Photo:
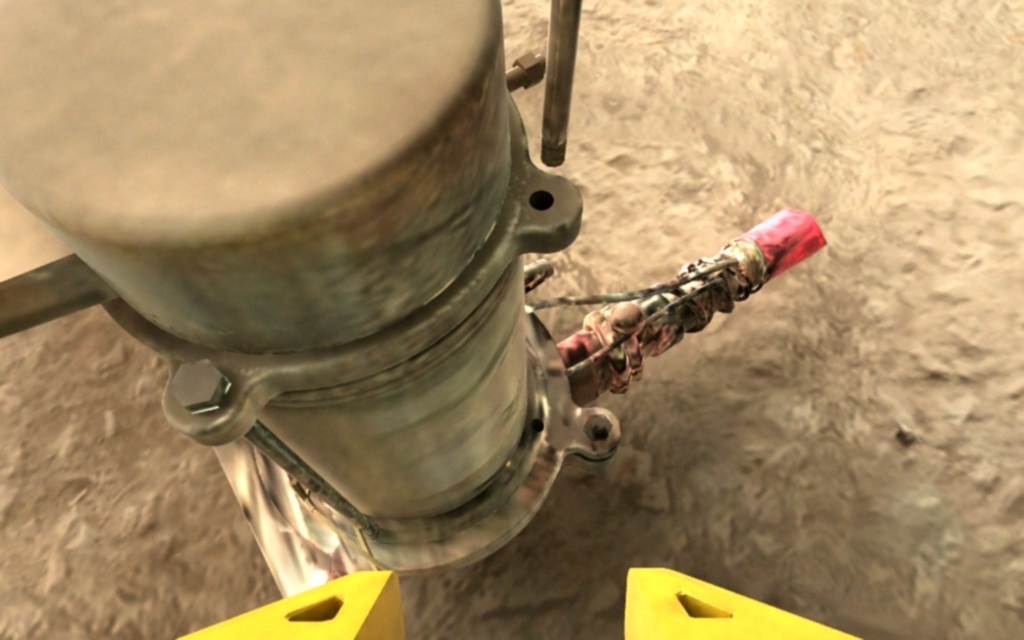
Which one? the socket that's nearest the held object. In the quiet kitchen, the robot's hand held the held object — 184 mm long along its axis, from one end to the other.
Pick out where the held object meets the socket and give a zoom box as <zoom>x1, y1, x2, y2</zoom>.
<zoom>440, 60, 650, 270</zoom>
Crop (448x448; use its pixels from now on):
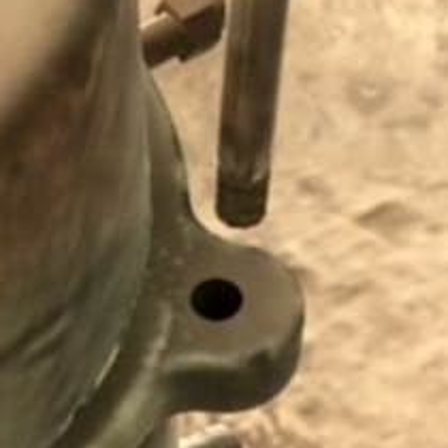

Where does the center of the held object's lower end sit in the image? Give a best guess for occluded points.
(240, 212)

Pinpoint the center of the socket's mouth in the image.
(216, 299)

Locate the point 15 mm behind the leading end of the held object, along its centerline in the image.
(249, 102)

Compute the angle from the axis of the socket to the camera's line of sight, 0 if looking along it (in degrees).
36°

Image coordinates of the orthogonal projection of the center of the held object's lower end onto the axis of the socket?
(218, 207)

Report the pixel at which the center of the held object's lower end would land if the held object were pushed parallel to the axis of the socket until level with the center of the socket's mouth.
(236, 304)

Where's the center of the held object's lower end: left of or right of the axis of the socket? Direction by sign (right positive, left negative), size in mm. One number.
2.3

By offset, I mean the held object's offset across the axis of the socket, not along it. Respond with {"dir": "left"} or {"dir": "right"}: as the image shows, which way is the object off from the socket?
{"dir": "right"}

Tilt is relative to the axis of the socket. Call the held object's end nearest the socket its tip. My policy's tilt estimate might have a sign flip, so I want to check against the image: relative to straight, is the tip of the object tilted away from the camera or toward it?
The tip is tilted toward the camera.

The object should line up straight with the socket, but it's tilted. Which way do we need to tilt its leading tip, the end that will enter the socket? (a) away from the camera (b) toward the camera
a

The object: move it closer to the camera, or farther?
Farther

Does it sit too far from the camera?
No.

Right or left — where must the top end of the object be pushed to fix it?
It must be pushed to the left.

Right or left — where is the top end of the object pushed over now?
It is pushed over to the right.

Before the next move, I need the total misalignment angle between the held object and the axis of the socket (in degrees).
3°
